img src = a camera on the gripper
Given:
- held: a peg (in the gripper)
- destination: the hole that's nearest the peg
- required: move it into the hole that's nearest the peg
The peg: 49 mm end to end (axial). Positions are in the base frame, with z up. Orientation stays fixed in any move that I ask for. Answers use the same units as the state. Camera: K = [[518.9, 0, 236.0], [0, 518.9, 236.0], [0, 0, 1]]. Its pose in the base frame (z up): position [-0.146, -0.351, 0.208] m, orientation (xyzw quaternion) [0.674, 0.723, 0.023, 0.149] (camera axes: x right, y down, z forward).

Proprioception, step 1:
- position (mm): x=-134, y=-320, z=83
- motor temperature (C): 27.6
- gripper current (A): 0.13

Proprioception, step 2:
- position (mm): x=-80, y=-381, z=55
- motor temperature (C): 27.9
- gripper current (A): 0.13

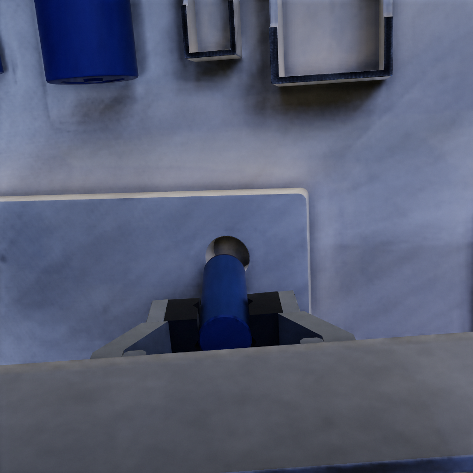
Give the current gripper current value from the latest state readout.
0.13 A

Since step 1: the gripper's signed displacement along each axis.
x=54, y=-61, z=-28
